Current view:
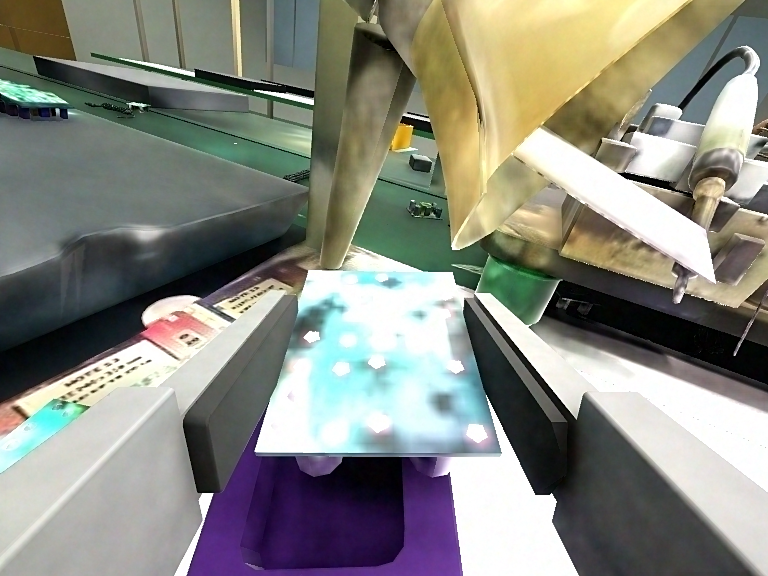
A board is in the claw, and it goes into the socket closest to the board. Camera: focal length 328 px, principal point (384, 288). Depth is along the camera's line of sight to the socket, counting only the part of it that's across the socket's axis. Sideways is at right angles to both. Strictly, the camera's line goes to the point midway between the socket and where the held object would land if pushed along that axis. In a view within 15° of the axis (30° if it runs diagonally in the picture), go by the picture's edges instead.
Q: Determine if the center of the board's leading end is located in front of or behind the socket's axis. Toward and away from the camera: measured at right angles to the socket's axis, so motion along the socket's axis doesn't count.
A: Behind

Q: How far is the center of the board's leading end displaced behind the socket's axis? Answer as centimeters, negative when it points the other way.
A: 0.50

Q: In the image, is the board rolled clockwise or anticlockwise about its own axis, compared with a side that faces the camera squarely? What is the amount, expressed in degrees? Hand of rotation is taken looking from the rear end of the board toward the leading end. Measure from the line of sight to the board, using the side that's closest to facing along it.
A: 1.0 degrees clockwise

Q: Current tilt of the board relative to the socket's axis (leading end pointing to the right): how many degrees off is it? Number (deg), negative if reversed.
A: -10.2

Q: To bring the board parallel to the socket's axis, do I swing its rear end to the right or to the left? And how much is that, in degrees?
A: 10.2 degrees left
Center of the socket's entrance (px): (331, 443)
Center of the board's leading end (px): (378, 381)
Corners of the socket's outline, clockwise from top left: (285, 365), (398, 357), (406, 568), (233, 570)
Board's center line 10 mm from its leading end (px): (378, 357)
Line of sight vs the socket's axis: 25.6 degrees
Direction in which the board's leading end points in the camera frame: [-0.02, 0.78, 0.63]
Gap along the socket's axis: 0.82 cm
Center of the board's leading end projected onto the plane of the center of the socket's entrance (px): (382, 396)
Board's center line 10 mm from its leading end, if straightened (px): (372, 360)
